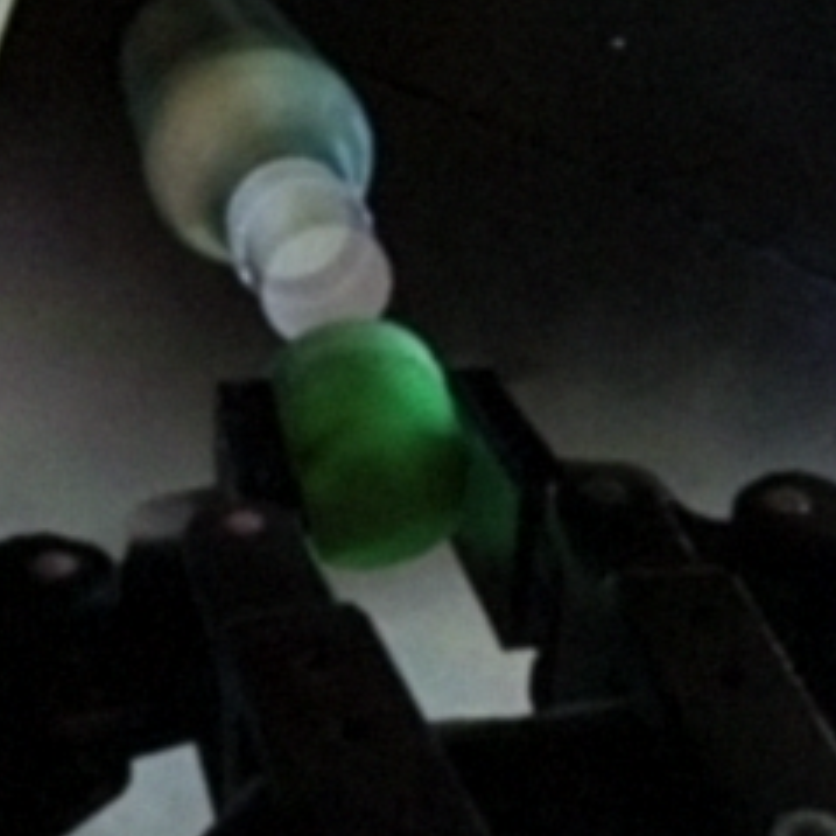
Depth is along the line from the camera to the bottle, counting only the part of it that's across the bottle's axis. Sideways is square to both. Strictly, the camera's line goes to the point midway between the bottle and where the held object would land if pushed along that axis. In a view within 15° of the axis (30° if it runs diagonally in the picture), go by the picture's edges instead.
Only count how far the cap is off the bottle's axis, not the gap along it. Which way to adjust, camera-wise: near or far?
Near.
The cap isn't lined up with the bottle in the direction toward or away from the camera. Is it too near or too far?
Too far
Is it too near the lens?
No
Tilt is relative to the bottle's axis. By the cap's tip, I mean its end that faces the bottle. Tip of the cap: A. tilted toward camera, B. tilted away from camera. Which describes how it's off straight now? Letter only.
A
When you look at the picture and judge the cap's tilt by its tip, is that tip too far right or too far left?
The tip is too far right.
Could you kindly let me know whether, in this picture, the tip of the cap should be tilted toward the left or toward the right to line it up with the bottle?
The tip should be tilted toward the left.
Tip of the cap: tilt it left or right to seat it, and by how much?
Left by 5°
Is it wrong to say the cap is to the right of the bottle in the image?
Yes
